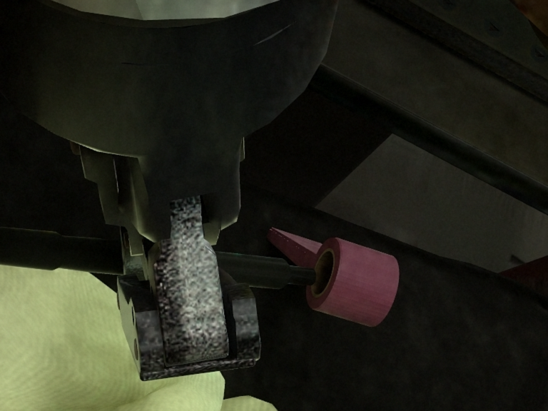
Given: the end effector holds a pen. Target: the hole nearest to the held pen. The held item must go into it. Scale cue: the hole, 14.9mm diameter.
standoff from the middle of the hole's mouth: 3 mm
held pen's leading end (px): (310, 276)
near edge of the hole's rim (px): (331, 275)
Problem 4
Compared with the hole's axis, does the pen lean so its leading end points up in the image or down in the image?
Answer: up
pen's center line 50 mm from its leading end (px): (185, 264)
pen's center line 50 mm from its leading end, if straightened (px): (170, 233)
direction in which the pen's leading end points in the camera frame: [0.78, 0.11, 0.61]
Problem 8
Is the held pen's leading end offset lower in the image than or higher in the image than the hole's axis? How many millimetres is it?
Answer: lower, 2 mm
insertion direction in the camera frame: [0.90, 0.30, 0.31]
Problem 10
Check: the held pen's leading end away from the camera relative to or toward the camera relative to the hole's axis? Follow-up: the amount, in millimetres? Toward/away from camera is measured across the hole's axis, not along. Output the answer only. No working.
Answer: away, 3 mm
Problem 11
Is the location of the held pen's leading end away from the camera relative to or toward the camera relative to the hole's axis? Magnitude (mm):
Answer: away, 3 mm
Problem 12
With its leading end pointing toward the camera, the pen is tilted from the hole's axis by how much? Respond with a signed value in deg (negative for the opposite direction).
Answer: -19
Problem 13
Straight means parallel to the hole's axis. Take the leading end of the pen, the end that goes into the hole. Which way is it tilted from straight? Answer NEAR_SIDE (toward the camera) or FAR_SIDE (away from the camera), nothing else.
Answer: FAR_SIDE
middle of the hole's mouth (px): (322, 272)
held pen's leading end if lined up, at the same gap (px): (315, 270)
